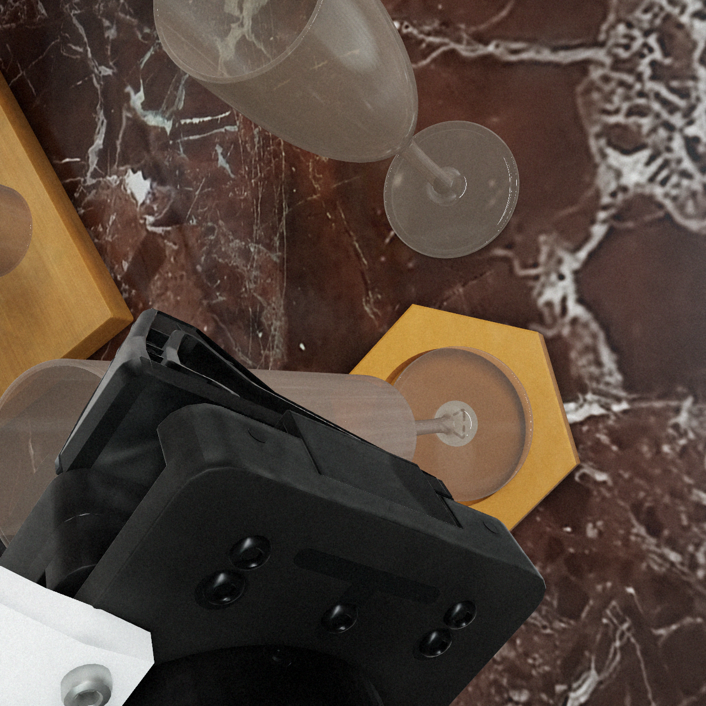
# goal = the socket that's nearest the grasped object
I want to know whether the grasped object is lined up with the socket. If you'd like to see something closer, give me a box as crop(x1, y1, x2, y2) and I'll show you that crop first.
crop(250, 250, 620, 620)
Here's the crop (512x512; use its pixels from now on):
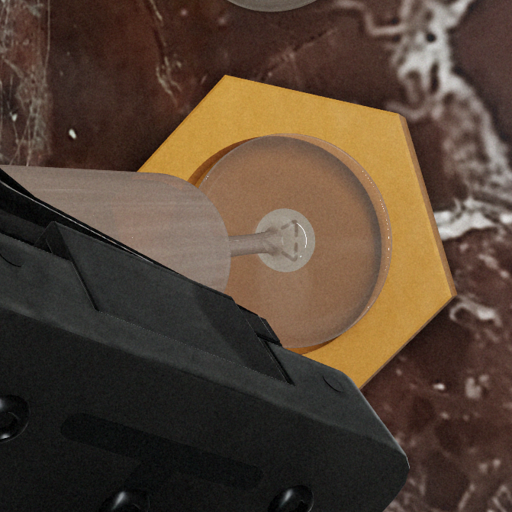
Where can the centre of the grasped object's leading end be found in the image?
(286, 240)
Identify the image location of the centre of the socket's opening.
(270, 246)
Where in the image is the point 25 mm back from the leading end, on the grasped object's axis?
(260, 243)
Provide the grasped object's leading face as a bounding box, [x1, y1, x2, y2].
[188, 133, 392, 347]
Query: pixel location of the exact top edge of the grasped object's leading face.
(284, 133)
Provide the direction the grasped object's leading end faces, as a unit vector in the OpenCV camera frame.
[0.43, 0.04, 0.90]
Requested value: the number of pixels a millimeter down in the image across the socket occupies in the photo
3.0
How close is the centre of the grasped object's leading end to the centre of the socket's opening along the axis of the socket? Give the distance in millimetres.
5 mm
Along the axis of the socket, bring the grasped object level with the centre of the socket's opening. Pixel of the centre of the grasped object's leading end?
(290, 239)
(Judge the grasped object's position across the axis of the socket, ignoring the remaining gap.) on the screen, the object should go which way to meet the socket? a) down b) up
a
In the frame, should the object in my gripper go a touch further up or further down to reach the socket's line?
down
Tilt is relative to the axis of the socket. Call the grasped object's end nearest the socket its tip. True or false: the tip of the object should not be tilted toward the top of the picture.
True
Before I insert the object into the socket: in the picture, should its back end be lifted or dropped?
Lifted
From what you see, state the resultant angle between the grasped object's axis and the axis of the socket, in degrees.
4°
